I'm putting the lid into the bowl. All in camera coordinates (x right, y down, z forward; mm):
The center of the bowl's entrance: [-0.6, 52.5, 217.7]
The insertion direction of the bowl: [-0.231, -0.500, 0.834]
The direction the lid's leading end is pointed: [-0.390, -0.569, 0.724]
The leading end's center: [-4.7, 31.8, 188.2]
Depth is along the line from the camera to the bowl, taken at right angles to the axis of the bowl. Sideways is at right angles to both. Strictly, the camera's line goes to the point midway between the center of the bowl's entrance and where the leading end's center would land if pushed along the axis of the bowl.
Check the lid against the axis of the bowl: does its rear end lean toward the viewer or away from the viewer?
away
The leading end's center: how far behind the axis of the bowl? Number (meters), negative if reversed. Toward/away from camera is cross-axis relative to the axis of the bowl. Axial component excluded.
-0.034
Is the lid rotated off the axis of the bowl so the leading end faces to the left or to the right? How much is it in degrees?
left, 8°
